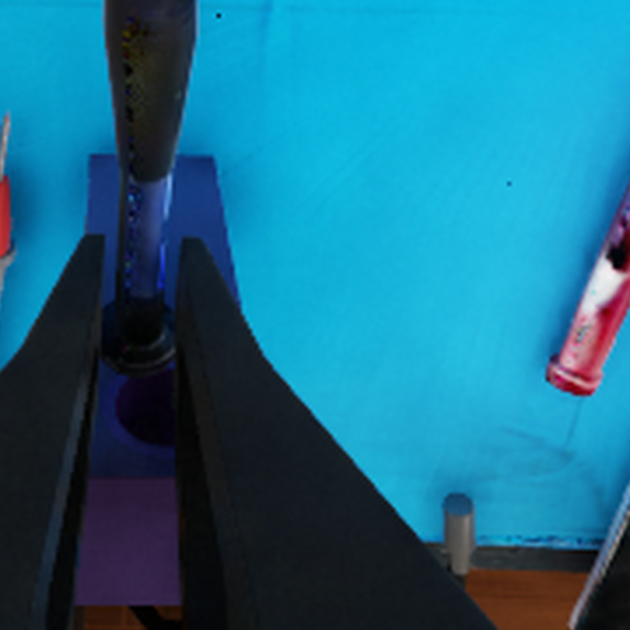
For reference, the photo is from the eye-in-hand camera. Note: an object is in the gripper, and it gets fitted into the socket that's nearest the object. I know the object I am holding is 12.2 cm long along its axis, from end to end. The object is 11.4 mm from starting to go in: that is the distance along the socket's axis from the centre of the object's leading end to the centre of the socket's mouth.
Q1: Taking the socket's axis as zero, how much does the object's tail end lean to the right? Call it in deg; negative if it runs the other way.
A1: 0
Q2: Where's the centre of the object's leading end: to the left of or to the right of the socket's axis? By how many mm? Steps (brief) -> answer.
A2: Leading end at [137, 344], socket at [165, 405]
Gap along the axis ≈ 11.4 mm
Pushed straight in, it lands at [135, 396]
Its miss has a component of 30.5 px to the left
Scale that way ≈ 6.1 px/mm
Offset = 30.5 / 6.1 = 5.0 mm
Answer: left, 5.0 mm
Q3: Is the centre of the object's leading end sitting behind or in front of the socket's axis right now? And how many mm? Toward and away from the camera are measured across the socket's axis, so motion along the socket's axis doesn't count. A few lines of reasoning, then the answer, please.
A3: Leading end at [137, 344], socket at [165, 405]
Gap along the axis ≈ 11.4 mm
Pushed straight in, it lands at [135, 396]
Its miss has a component of 7.1 px away from the viewer
Scale that way ≈ 4.54 px/mm
Offset = 7.1 / 4.54 = 1.6 mm
Answer: behind, 1.6 mm
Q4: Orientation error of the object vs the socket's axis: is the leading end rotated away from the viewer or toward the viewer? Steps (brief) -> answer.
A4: Leading end at [137, 344]
50 mm back along its center line: [146, 94]
If it were straight, that would be at [147, 56]
The difference has a component of 32.0 px toward the viewer
At about 3.44 px/mm, that's 32.0 / 3.44 = 9.3 mm
Its tail end leans asin(9.3 / 50) = 11° that way, so its leading end points away from the viewer
Answer: away
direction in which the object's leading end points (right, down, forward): [-0.03, 0.76, 0.65]
